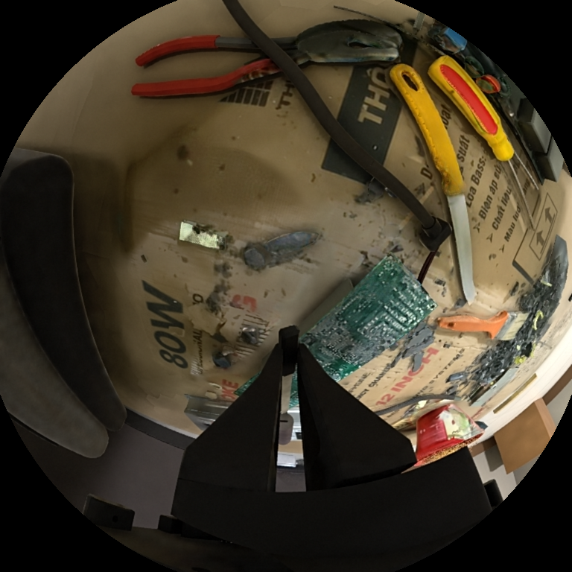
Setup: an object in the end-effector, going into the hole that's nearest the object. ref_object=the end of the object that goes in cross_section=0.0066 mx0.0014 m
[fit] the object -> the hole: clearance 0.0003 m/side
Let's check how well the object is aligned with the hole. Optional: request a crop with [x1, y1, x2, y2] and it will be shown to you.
[230, 360, 330, 460]
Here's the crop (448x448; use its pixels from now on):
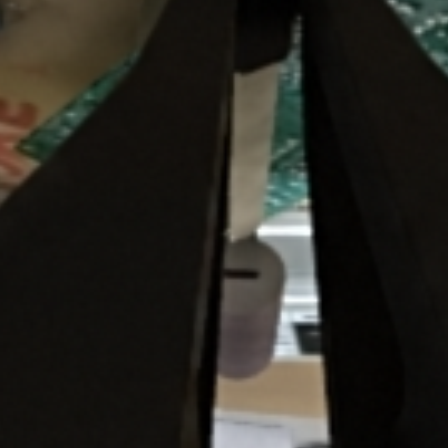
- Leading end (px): (244, 236)
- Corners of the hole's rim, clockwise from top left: (221, 268), (259, 270), (258, 280), (220, 277)
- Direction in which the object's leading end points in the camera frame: [-0.02, 0.80, 0.60]
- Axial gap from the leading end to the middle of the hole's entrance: 3 mm
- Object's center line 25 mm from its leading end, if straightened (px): (247, 179)
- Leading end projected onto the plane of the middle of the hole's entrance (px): (244, 242)
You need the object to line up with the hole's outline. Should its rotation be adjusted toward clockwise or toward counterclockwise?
It should be adjusted toward clockwise.
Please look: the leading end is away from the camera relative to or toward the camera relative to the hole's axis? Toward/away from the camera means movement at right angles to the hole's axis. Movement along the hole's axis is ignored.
Away
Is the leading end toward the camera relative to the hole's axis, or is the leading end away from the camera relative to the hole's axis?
Away
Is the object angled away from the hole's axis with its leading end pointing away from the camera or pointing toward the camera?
Away
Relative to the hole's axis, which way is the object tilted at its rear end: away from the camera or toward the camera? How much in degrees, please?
Toward, 5°
